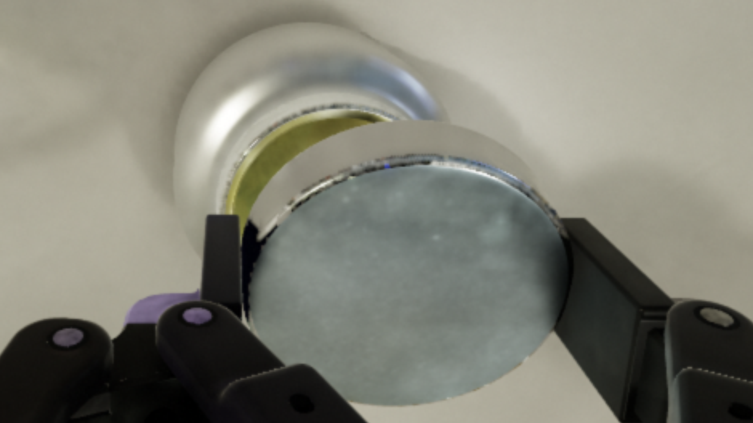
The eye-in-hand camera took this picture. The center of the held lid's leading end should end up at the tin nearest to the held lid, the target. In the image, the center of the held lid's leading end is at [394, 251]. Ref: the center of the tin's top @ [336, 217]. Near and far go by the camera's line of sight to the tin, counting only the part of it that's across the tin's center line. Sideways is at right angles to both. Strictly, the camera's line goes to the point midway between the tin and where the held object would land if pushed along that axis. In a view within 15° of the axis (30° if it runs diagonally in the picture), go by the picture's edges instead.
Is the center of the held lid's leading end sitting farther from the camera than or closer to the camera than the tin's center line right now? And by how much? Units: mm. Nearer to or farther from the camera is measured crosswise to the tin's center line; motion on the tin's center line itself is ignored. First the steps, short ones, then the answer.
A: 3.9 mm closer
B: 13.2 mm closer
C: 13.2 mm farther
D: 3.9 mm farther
Leading end at [394, 251], tin at [336, 217]
Gap along the axis ≈ 35.6 mm
Pushed straight on, it lands at [356, 189]
Its miss has a component of 14.3 px closer to the camera
Scale that way ≈ 3.66 px/mm
Offset = 14.3 / 3.66 = 3.9 mm
Answer: A
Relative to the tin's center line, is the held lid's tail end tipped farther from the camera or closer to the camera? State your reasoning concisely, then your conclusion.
If it were straight, the held lid would be seen about 30° from end-on
It's seen about 41° from end-on
Its tail end leans 41 - 30 = 11° farther from the camera, so its leading end points closer to the camera
Answer: farther
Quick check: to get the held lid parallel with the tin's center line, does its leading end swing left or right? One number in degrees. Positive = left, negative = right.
11
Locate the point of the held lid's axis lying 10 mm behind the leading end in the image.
[403, 284]
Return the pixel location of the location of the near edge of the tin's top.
[280, 118]
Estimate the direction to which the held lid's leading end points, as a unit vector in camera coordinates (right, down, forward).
[0.02, -0.49, 0.87]
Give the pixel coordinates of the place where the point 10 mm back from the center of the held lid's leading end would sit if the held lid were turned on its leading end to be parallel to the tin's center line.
[408, 274]
